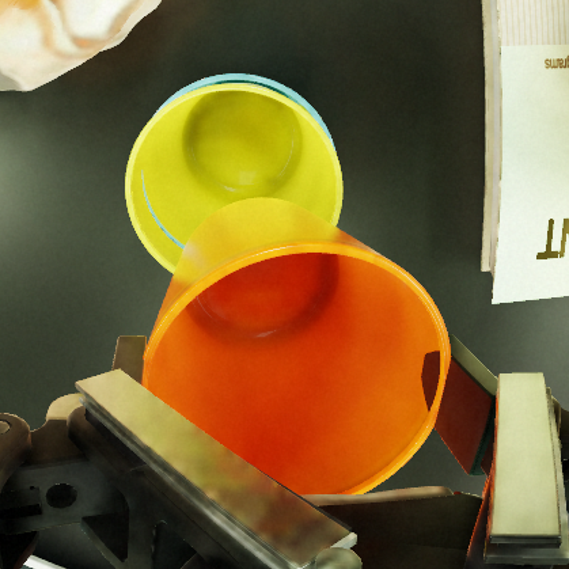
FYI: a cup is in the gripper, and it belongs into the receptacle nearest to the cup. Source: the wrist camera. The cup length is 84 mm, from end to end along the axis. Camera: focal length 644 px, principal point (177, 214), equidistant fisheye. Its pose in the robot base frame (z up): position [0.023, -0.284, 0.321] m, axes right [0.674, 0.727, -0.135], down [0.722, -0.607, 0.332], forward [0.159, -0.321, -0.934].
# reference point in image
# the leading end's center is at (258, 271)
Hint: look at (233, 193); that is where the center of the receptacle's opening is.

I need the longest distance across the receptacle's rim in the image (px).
206
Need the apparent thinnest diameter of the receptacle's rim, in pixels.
196
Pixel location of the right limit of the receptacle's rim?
(336, 204)
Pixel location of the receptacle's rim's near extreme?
(241, 90)
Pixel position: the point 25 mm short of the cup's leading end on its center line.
(267, 299)
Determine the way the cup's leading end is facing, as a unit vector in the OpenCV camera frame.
[-0.01, -0.28, 0.96]
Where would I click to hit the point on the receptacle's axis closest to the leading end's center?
(232, 199)
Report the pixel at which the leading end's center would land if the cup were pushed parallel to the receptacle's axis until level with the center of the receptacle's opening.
(258, 264)
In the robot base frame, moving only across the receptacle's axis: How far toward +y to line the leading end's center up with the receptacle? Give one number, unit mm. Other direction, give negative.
+10.7
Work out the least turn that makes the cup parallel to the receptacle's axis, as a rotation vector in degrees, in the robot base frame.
[8, -3, 0]
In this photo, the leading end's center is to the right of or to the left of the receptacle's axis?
right
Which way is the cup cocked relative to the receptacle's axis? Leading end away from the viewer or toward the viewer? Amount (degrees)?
4° away
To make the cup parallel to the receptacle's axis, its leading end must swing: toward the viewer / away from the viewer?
toward
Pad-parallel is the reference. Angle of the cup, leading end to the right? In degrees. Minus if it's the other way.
+1
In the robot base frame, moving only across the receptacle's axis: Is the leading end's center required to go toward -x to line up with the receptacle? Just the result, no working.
yes
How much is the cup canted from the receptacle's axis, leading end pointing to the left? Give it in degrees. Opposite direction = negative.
+8
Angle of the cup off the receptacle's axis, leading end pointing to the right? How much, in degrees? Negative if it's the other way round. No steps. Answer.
-8
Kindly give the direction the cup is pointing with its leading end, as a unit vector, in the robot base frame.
[-0.05, -0.15, -0.99]
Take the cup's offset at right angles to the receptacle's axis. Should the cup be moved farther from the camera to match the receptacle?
No
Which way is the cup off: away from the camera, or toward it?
away
